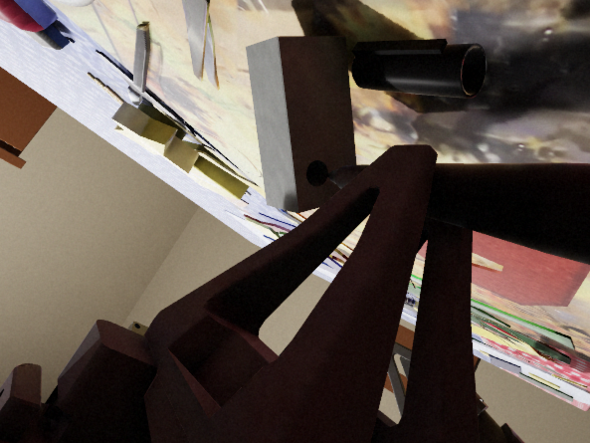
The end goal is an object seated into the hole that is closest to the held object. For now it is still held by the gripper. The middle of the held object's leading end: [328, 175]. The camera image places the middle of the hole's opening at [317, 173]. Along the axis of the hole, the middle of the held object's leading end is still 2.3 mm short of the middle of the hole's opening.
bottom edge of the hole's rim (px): [315, 186]
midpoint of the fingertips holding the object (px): [433, 165]
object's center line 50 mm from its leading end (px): [426, 189]
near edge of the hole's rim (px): [306, 172]
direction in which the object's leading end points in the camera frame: [-0.49, -0.11, 0.87]
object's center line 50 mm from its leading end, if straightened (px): [443, 190]

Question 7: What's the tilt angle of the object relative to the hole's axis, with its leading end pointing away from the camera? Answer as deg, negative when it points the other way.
7.0

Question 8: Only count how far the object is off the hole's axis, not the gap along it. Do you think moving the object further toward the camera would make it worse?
No

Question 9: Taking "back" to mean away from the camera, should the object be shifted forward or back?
forward

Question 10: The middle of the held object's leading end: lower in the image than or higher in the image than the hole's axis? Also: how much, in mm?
lower, 0.1 mm
